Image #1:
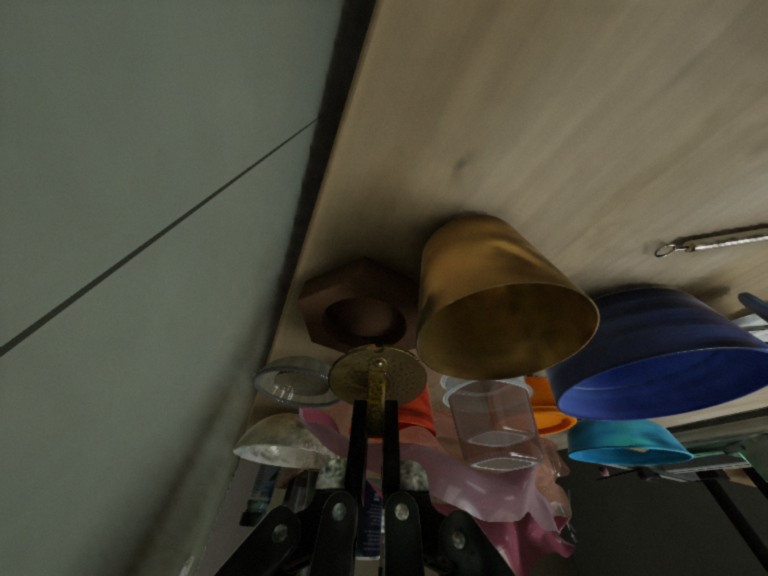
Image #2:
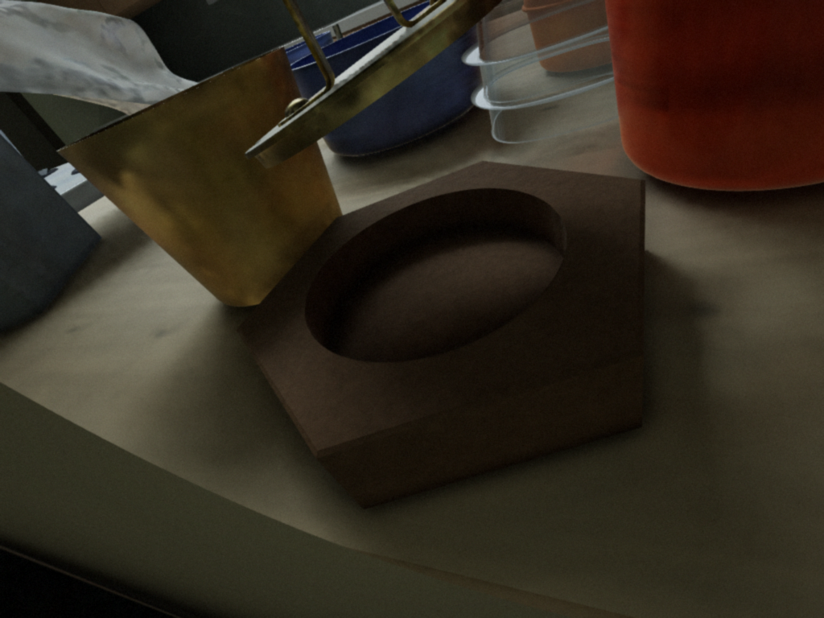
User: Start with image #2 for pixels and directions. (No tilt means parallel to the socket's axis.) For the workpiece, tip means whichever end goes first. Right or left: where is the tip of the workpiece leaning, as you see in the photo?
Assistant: right
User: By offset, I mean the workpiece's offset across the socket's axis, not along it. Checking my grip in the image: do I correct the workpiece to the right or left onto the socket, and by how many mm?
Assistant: Left, 4 mm
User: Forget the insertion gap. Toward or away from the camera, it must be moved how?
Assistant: Toward the camera
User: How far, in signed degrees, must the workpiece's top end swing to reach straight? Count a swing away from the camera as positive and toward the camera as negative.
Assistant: -5°
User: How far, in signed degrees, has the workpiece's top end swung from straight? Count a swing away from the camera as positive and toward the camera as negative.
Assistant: +5°
